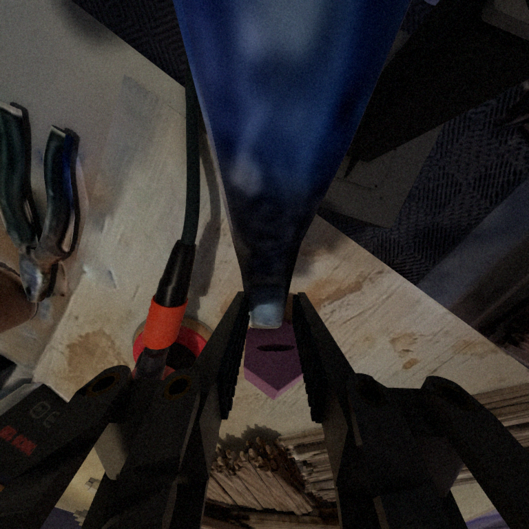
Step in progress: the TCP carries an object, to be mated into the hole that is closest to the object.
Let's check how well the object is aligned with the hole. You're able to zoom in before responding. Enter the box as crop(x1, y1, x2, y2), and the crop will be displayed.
crop(200, 220, 350, 370)
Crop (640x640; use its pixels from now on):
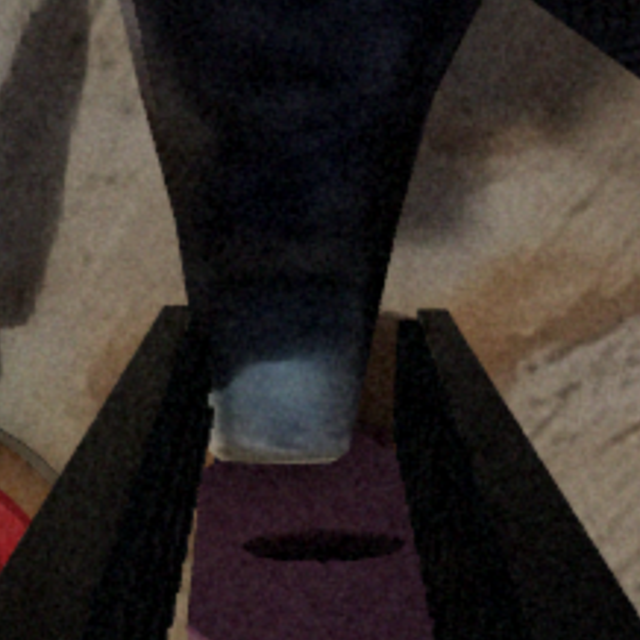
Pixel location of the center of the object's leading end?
(277,460)
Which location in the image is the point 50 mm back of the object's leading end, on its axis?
(290,345)
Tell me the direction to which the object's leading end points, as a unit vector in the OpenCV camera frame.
[-0.04, 0.64, 0.77]
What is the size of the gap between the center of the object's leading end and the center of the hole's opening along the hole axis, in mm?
9.0 mm
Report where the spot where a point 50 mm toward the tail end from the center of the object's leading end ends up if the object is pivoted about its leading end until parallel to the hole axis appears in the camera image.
(295,301)
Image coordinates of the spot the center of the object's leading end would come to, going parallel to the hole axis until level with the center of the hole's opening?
(275,481)
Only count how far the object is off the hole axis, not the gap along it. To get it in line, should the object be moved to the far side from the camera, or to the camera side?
To the camera side, 10.4 mm.
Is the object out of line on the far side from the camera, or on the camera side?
On the far side from the camera, 10.4 mm.
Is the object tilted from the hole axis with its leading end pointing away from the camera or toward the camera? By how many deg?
Away, 9 degrees
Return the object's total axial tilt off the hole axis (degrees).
9 degrees
